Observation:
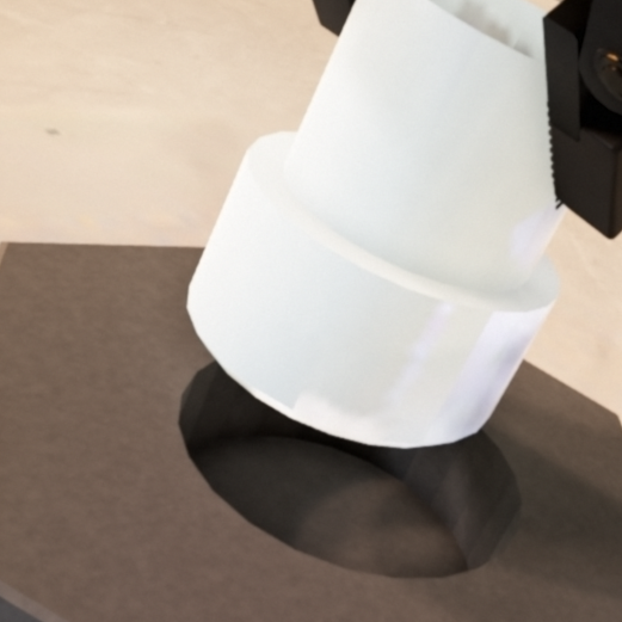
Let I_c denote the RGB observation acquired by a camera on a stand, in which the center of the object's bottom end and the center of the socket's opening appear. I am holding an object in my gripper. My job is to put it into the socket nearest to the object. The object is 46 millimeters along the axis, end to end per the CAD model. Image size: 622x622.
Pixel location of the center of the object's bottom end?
(342, 358)
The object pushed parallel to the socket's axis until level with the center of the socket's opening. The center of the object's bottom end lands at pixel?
(318, 410)
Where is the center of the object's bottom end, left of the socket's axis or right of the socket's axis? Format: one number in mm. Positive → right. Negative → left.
-7
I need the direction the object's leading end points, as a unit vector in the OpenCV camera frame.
[-0.47, 0.80, 0.37]
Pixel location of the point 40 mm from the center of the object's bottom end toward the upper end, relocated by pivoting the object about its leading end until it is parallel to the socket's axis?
(478, 63)
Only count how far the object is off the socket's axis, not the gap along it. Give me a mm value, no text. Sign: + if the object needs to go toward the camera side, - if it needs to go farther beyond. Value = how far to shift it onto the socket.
4
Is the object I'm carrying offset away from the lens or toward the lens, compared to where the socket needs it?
It's offset away from the lens.
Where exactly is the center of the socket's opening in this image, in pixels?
(360, 451)
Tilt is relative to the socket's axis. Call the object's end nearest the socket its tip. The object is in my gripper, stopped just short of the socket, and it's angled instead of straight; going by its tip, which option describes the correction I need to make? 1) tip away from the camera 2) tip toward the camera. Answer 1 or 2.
1
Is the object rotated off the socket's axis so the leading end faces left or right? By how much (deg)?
Left, 1°
